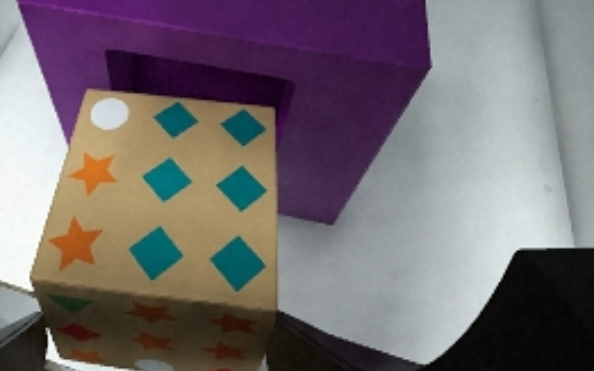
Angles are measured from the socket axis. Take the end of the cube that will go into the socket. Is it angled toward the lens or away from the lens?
Away from the lens
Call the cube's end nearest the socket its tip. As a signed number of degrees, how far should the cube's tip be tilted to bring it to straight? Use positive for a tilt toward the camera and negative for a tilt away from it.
+10°
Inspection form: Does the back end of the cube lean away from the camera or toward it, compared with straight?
The back end leans 10° toward the camera.
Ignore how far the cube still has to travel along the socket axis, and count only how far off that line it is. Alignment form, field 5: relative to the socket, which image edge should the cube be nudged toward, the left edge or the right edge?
Right edge
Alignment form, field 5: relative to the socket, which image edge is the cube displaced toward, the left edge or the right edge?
Left edge
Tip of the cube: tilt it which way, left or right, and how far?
4° to the right
